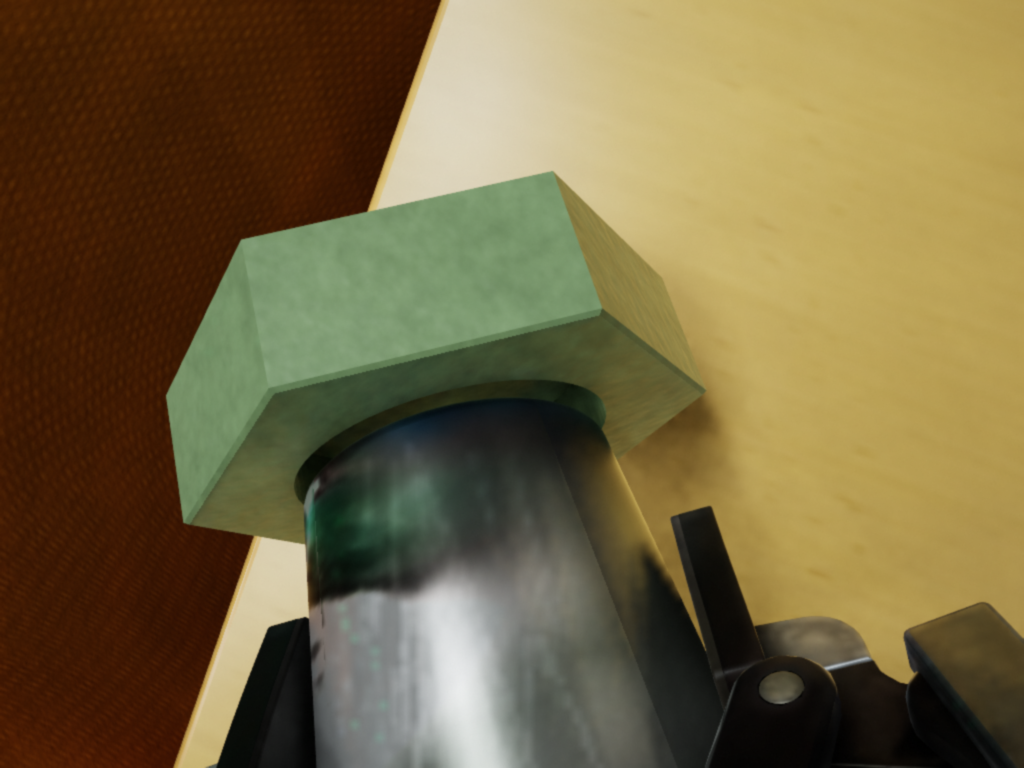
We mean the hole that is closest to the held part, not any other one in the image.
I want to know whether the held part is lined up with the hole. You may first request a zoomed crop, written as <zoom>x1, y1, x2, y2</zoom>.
<zoom>150, 148, 770, 768</zoom>
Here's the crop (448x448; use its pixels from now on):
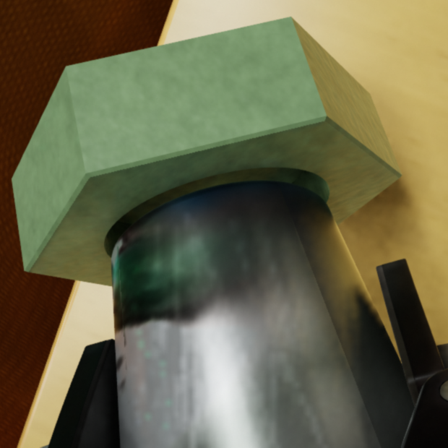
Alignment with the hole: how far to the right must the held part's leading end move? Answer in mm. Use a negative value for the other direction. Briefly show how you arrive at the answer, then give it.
Leading end at (221, 234), hole at (219, 223)
Gap along the axis ≈ 2.9 mm
Pushed straight in, it lands at (218, 223)
Its miss has a component of 1.6 px to the left
Scale that way ≈ 4.11 px/mm
Offset = 1.6 / 4.11 = 0.4 mm
So: 0.4
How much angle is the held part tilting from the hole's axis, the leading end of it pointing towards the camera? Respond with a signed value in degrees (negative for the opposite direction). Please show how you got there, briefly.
Leading end at (221, 234)
30 mm back along its center line: (250, 353)
If it were straight, that would be at (253, 355)
The difference has a component of 2.1 px nearer to the camera
At about 0.83 px/mm, that's 2.1 / 0.83 = 2.5 mm
Its rear end leans asin(2.5 / 30) = 5° that way, so its leading end points further from the camera
So: -5
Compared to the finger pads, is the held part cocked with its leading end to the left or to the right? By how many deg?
Left, 3°
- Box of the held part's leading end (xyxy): [111, 176, 325, 281]
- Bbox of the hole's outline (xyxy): [104, 167, 328, 268]
